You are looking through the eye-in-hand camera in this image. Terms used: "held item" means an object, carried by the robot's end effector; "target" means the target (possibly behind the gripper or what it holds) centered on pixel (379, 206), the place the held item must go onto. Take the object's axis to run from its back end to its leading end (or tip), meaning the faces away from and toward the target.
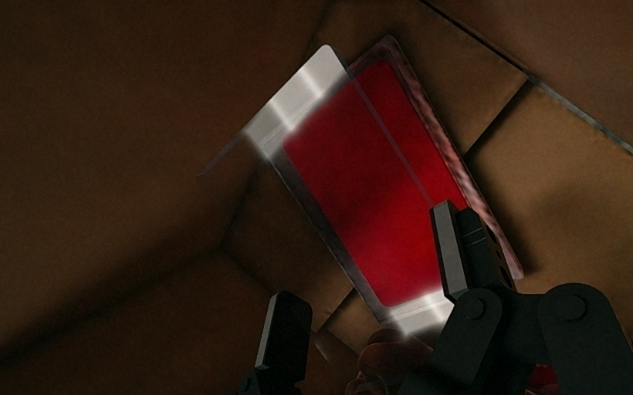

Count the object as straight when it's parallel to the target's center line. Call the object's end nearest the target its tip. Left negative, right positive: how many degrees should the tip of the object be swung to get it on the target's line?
-4°
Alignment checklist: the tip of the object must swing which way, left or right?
left
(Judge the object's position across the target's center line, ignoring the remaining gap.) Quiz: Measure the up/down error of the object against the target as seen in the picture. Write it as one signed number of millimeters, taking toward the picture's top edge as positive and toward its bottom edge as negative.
-10.3 mm
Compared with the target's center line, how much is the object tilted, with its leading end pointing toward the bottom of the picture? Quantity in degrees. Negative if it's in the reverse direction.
-1
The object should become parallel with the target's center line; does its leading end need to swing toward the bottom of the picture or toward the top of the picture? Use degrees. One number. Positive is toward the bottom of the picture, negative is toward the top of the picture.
1
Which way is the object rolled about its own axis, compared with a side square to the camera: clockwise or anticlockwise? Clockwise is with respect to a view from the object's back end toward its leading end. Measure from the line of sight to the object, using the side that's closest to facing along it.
clockwise
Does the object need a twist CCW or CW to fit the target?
It needs a 2° twist CW.
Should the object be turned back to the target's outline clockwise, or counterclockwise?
clockwise
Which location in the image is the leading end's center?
(342, 250)
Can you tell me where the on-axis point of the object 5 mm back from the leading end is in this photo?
(337, 255)
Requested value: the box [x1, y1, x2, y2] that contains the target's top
[261, 40, 514, 325]
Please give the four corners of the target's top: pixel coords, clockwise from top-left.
(261, 145), (383, 40), (514, 276), (376, 325)
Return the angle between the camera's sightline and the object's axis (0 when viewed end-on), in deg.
33
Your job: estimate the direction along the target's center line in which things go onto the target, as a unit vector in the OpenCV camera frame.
[0.35, -0.35, 0.87]
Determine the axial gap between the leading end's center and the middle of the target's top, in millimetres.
37.4
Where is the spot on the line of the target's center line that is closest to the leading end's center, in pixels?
(356, 228)
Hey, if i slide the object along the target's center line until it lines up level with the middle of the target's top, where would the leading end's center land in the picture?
(367, 224)
